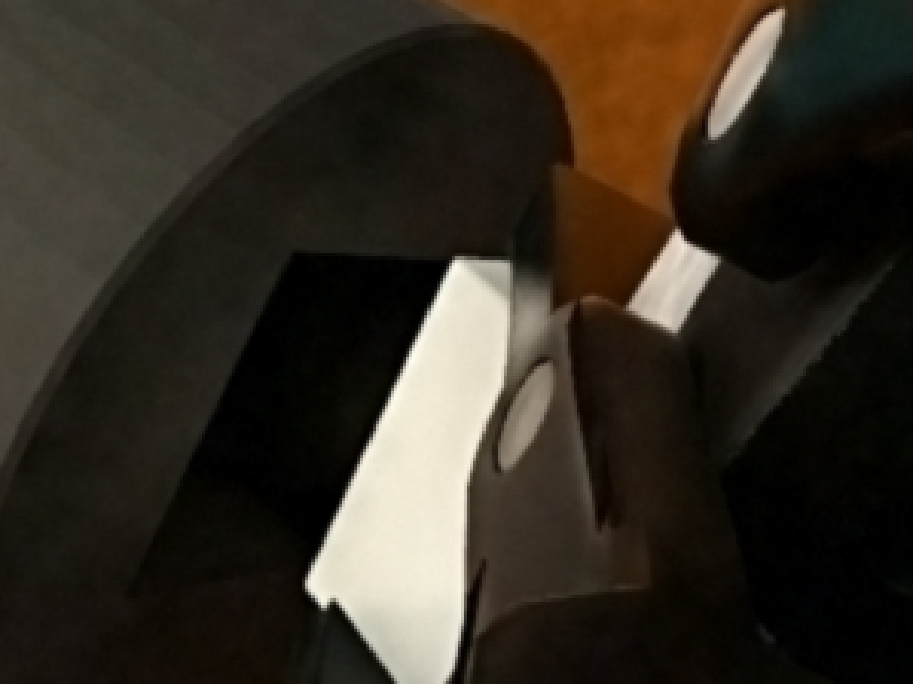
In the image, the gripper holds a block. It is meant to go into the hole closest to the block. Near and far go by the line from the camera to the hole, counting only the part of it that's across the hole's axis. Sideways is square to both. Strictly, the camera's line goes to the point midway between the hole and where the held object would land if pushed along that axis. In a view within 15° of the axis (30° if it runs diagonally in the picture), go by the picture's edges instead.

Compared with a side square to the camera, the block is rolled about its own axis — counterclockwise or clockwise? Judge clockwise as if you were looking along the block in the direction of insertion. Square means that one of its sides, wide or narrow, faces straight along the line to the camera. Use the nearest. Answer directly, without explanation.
Counterclockwise
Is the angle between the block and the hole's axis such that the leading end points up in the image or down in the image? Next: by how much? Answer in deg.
8 degrees up
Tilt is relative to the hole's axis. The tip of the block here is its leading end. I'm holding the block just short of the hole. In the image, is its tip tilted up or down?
Up
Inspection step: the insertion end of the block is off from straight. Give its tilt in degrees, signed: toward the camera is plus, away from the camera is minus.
-12°
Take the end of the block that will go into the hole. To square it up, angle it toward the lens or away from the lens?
Toward the lens
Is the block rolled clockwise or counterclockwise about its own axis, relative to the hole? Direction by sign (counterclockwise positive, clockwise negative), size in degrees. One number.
7
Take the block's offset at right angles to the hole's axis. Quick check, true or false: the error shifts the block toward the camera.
False
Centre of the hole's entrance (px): [314, 419]
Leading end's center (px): [507, 422]
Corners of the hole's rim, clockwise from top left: [290, 251], [480, 262], [334, 558], [122, 601]
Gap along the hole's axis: 11.0 mm
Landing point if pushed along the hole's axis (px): [383, 335]
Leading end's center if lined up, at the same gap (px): [438, 512]
